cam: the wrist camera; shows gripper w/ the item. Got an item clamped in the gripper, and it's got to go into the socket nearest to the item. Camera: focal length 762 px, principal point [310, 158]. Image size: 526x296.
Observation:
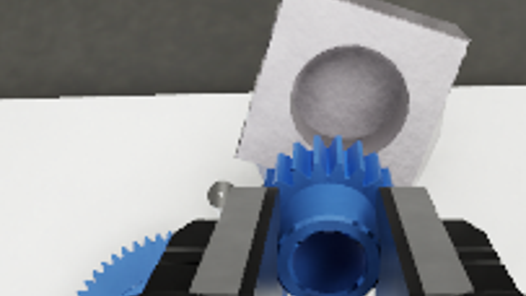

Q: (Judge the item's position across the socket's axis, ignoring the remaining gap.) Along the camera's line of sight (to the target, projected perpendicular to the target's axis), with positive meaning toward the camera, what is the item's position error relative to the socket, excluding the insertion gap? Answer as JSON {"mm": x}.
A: {"mm": -7.0}
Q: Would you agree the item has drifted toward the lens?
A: No
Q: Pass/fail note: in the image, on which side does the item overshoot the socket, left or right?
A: Left
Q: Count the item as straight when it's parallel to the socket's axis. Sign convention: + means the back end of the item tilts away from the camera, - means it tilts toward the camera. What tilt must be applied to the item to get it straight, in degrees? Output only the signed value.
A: -4
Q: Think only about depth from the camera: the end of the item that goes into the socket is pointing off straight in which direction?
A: Toward the camera
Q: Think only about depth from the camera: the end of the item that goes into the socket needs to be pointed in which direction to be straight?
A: Away from the camera
